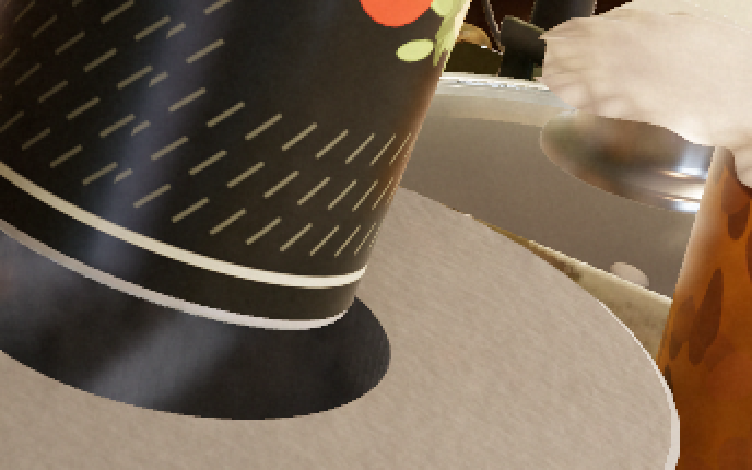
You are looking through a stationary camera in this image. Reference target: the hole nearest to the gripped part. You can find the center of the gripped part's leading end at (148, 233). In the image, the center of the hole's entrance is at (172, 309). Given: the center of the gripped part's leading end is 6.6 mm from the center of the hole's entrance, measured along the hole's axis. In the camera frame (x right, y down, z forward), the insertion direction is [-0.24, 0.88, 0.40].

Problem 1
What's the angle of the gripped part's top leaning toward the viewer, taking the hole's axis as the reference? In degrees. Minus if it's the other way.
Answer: -7

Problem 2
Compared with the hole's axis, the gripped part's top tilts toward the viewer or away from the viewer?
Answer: Away

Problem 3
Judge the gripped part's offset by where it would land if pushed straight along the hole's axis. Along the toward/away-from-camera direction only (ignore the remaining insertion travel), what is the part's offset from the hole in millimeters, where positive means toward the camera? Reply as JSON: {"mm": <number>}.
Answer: {"mm": -1.3}

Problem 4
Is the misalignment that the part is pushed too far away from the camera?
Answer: Yes

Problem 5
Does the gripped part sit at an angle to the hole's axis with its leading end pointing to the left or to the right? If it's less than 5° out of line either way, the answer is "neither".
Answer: Left

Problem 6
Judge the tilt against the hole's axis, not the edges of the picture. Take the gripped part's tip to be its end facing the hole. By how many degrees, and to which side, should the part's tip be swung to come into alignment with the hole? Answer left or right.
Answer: 9 degrees, right

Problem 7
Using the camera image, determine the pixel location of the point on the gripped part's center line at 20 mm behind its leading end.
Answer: (224, 34)

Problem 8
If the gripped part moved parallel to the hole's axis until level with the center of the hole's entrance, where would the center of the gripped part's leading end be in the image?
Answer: (136, 296)
